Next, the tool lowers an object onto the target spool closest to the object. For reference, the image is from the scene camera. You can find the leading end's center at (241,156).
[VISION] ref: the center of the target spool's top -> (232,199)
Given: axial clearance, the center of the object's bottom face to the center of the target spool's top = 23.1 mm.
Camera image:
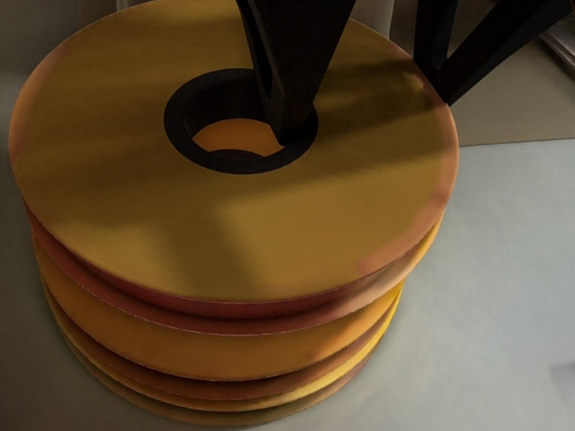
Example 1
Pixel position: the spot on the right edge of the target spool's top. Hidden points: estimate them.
(417,209)

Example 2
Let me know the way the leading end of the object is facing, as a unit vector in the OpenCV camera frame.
[-0.10, 0.63, 0.77]

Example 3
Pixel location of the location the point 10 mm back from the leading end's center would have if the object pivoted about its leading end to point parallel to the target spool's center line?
(242,133)

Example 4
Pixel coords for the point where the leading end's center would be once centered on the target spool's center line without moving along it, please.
(234,154)

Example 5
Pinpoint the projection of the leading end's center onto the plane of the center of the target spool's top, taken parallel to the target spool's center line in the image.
(238,201)

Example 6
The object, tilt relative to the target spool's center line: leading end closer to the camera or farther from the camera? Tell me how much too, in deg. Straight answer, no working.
5° closer

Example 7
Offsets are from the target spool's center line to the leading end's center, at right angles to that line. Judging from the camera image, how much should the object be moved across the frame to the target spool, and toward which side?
2.1 mm toward the left

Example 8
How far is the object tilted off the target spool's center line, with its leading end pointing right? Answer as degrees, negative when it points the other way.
2

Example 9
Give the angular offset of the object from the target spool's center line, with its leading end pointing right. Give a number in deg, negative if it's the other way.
2

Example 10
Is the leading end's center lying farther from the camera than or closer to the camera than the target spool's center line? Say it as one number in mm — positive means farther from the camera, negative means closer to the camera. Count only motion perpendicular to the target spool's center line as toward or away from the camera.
-0.5
